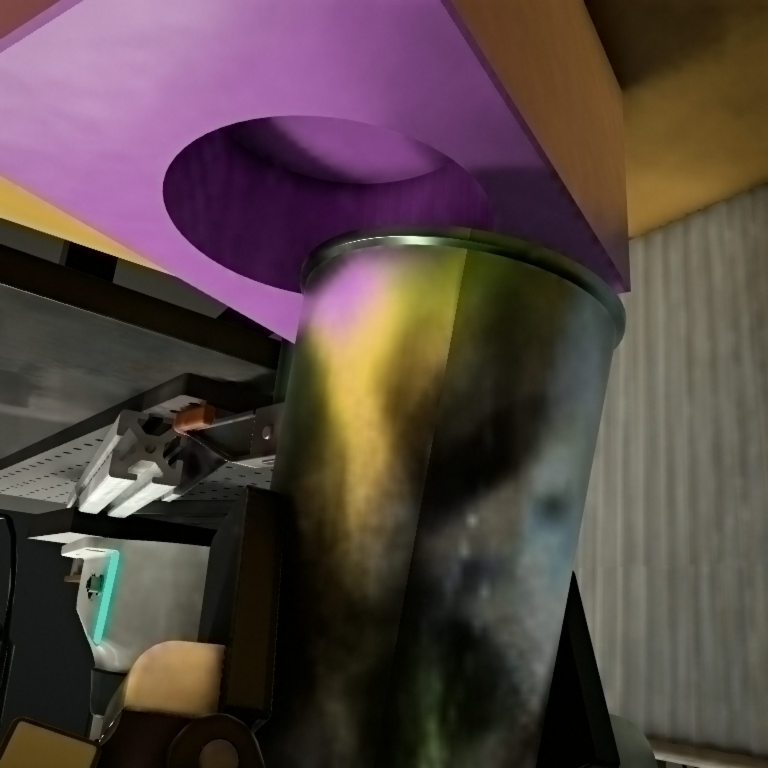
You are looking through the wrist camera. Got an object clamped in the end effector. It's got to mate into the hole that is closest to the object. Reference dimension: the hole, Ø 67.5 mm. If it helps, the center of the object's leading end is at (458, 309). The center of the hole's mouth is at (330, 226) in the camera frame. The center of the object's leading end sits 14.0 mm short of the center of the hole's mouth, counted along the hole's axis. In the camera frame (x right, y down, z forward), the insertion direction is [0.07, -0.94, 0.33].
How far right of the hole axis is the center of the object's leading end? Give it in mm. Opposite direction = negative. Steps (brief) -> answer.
Leading end at (458, 309), hole at (330, 226)
Gap along the axis ≈ 14.0 mm
Pushed straight in, it lands at (460, 250)
Its miss has a component of 131.4 px right
Scale that way ≈ 4.73 px/mm
Offset = 131.4 / 4.73 = 27.8 mm
=> 27.8

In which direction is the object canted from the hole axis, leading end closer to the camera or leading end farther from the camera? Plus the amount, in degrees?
2 deg closer

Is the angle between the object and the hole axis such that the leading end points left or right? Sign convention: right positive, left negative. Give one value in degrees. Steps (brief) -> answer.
Leading end at (458, 309)
50 mm back along its center line: (414, 550)
If it were straight, that would be at (447, 554)
The difference has a component of 32.6 px left
At about 5.35 px/mm, that's 32.6 / 5.35 = 6.1 mm
Its back end leans asin(6.1 / 50) = 7° that way, so its leading end points right
=> 7

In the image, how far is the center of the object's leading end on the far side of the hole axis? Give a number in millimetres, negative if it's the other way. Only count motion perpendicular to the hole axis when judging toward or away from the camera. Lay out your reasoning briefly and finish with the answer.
Leading end at (458, 309), hole at (330, 226)
Gap along the axis ≈ 14.0 mm
Pushed straight in, it lands at (460, 250)
Its miss has a component of 13.8 px farther from the camera
Scale that way ≈ 2.46 px/mm
Offset = 13.8 / 2.46 = 5.6 mm
=> 5.6

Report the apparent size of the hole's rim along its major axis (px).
334

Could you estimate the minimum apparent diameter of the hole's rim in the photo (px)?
179

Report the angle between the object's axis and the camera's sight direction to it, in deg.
66

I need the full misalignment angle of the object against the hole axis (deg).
7
